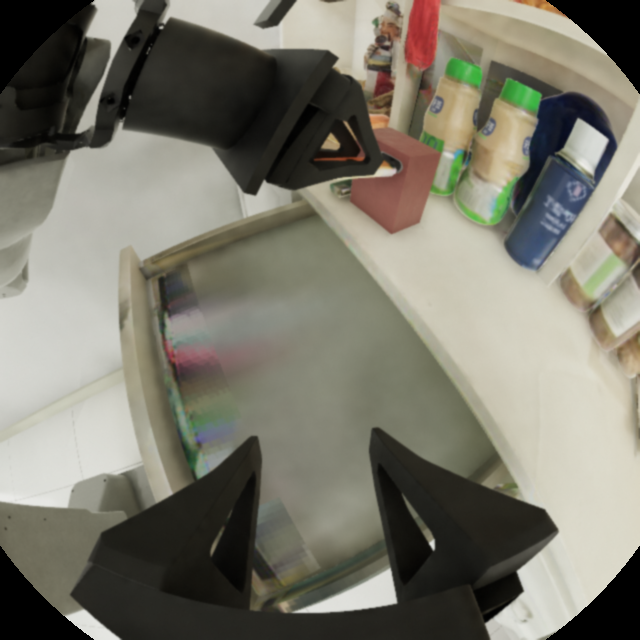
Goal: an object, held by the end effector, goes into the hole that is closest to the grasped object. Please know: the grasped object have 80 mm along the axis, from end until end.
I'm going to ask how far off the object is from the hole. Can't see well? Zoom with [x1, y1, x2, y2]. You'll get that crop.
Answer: [350, 110, 450, 210]
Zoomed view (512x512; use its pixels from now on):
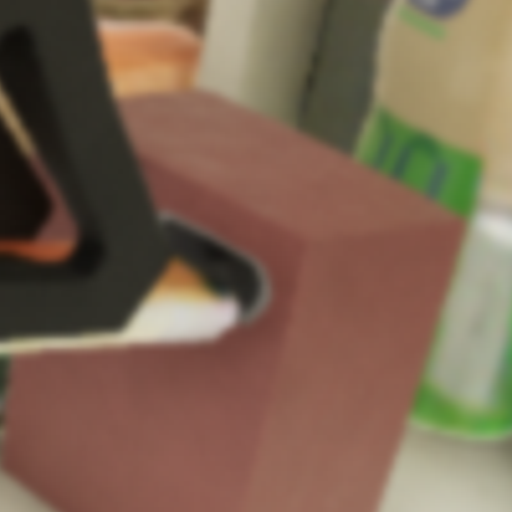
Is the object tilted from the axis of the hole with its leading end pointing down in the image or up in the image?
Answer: Down
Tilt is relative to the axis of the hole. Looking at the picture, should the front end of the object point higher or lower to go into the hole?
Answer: higher
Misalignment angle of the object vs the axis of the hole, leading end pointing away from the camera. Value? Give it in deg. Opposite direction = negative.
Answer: 4
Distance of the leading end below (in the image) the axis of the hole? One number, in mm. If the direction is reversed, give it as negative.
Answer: 3
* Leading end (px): (188,291)
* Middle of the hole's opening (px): (205,267)
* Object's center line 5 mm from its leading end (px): (166,291)
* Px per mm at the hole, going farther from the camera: 4.4
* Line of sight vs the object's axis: 43°
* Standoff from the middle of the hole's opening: 5 mm
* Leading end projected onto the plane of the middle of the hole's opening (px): (211,286)
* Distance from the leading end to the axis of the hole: 3 mm
